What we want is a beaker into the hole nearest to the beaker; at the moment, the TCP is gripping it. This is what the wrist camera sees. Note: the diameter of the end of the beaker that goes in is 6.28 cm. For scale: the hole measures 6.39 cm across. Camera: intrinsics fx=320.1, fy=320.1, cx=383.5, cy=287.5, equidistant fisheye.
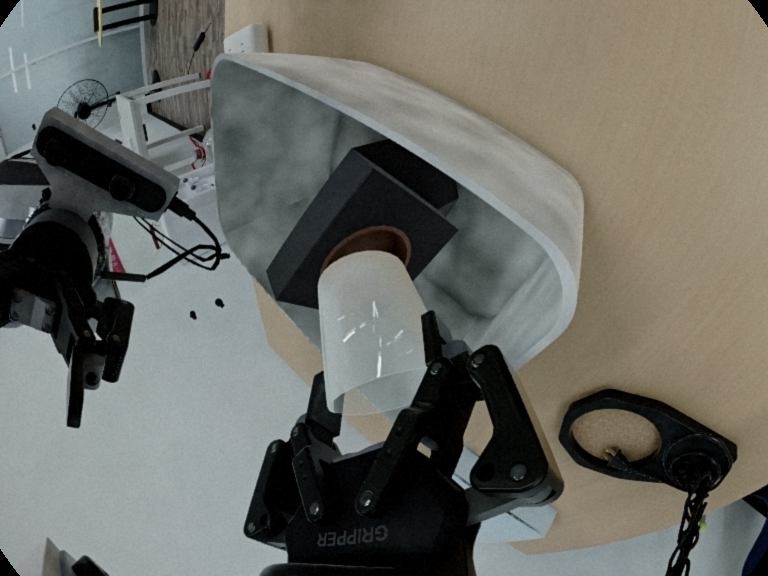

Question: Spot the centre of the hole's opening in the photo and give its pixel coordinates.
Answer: (367, 268)
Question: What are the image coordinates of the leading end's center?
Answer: (362, 281)
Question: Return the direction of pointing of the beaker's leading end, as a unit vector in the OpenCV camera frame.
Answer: [-0.25, -0.79, 0.56]
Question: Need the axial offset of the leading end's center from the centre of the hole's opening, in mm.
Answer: 9.2 mm
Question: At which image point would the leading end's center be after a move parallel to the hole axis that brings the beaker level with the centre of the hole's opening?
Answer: (356, 272)
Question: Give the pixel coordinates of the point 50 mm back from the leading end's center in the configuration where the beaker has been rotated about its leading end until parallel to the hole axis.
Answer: (397, 337)
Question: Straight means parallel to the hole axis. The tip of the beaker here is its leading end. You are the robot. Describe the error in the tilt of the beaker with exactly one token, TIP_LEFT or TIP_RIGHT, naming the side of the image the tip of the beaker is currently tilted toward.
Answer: TIP_RIGHT
